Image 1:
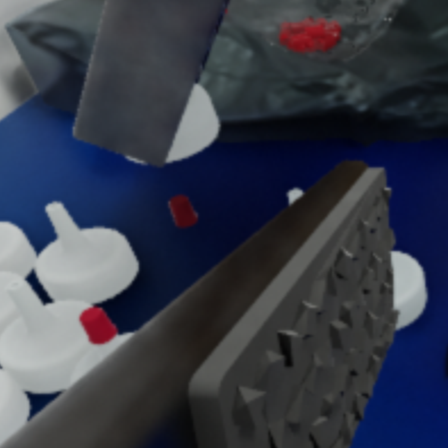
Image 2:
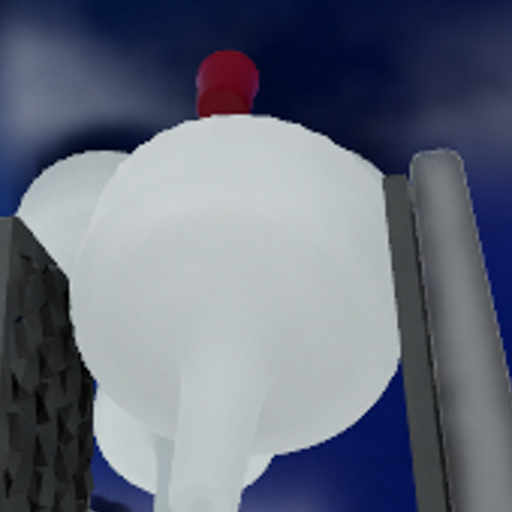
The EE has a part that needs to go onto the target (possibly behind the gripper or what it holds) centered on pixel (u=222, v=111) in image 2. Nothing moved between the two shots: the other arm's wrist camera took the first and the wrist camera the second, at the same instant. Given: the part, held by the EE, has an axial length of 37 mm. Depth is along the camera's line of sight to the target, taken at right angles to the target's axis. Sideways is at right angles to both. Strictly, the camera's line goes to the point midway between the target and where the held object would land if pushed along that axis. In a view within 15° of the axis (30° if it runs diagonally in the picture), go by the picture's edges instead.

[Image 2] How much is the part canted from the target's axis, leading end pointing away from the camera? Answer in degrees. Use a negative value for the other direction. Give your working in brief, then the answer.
If it were straight, the part would be seen about 33° from end-on
It's seen about 32° from end-on
Its rear end leans 33 - 32 = 1° toward the camera, so its leading end points away from the camera
=> 1
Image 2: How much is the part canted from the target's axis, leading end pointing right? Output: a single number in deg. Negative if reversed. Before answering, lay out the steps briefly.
Leading end at (245, 254)
30 mm back along its center line: (213, 443)
If it were straight, that would be at (226, 450)
The difference has a component of 14.3 px left
At about 12.08 px/mm, that's 14.3 / 12.08 = 1.2 mm
Its rear end leans asin(1.2 / 30) = 2° that way, so its leading end points right
=> 2
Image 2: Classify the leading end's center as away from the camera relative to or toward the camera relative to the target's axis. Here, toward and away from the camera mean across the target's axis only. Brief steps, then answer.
Image 2: leading end at (245, 254), target at (222, 111)
Image 1: leading end at (170, 135), target at (178, 200)
Let g be the gap along the axis, d the offset away from image 2's camera, and s the offset to the right in image 2
s ≈ 4.5 mm
In image 2 it looks 14.7 mm out along the axis: 0.44 g + 0.9 d - 0.03 s = 14.7
In image 1 it looks 22.0 mm out along the axis: 0.83 g - 0.38 d + 0.41 s = 22.0
Solving: g = 26.0 mm, d = 3.8 mm
=> Away
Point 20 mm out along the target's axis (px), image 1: (159, 155)
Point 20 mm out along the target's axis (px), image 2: (210, 190)
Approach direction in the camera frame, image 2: [0.11, -0.44, 0.89]
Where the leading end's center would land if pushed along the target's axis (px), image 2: (255, 142)
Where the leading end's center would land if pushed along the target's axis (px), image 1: (193, 194)
